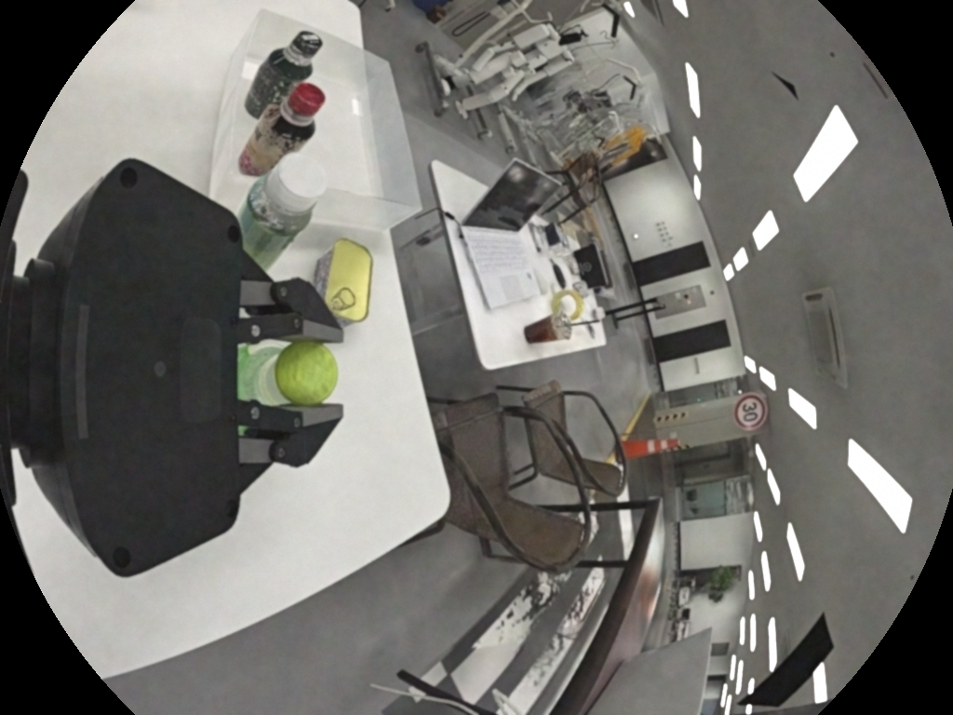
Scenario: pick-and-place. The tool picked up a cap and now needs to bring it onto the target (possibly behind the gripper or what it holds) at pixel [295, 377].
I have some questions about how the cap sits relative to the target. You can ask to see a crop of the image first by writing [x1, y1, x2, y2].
[250, 310, 370, 430]
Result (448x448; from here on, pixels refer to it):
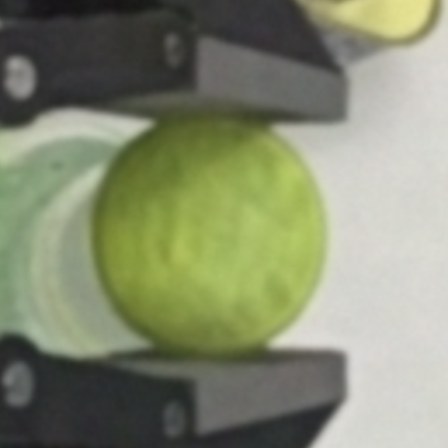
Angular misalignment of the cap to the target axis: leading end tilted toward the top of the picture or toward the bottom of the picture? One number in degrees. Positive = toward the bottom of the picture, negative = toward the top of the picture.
-2
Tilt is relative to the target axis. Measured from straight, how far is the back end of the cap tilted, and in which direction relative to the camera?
20°, toward the camera
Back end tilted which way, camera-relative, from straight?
Toward the camera.
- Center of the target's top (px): [169, 253]
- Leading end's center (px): [201, 235]
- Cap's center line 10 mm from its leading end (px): [211, 234]
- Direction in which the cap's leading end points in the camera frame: [-0.59, 0.06, 0.81]
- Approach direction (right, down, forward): [-0.79, 0.21, 0.57]
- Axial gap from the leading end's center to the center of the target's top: 11.8 mm
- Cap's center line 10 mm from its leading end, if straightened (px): [233, 221]
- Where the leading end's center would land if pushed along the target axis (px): [166, 251]
